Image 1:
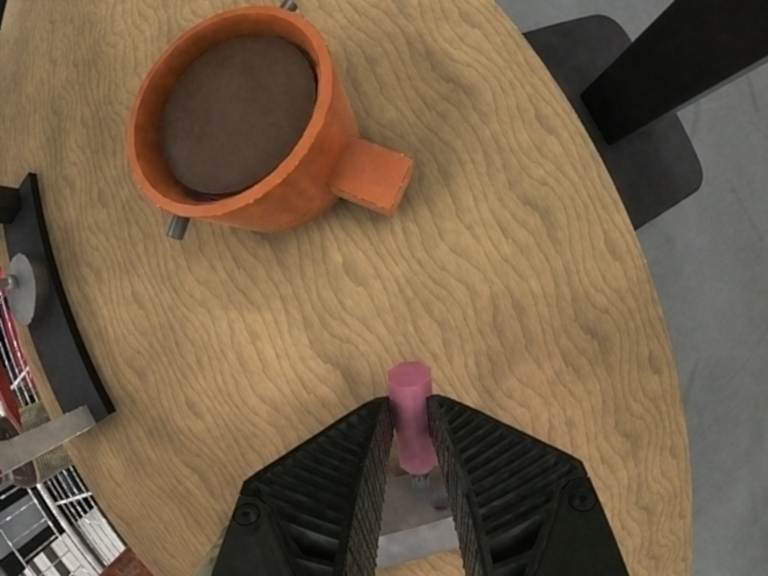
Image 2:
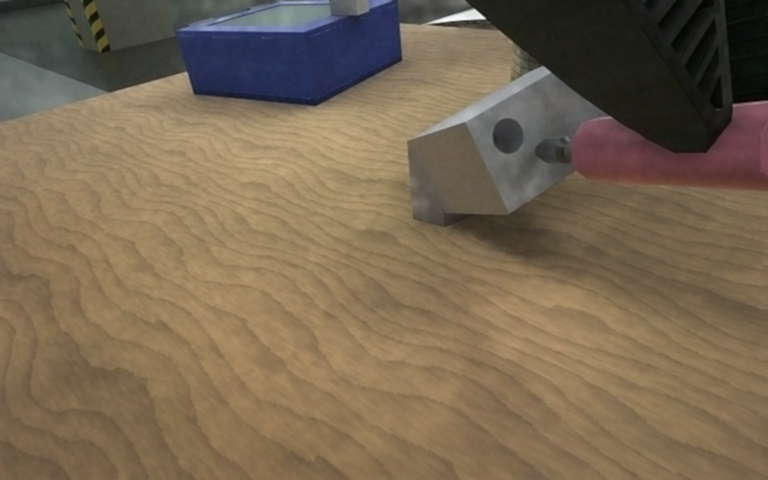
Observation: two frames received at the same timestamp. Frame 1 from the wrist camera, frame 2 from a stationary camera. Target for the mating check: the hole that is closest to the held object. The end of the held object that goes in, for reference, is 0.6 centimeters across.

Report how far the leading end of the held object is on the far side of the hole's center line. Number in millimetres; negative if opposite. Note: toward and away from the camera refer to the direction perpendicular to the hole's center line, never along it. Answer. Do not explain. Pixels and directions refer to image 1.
5.0
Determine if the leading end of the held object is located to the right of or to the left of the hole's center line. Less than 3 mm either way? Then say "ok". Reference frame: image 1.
left
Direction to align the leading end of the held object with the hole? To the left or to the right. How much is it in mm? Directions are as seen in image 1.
right, 6.9 mm
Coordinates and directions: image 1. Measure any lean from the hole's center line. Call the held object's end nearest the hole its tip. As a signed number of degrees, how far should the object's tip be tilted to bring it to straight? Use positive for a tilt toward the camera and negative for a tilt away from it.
-5°
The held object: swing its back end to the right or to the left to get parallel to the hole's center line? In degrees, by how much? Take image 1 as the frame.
right, 1°
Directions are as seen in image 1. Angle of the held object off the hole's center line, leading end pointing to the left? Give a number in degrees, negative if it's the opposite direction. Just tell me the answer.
-1
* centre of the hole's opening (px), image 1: (440, 501)
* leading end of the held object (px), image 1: (421, 489)
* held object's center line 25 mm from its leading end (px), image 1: (417, 447)
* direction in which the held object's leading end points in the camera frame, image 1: [0.13, 0.91, 0.38]
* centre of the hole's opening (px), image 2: (508, 136)
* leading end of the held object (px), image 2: (539, 150)
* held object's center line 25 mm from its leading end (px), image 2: (620, 148)
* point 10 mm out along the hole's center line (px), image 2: (533, 130)
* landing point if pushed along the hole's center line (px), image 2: (537, 151)
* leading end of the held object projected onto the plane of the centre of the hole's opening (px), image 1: (421, 491)
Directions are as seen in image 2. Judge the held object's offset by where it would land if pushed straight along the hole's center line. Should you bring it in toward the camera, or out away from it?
In toward the camera
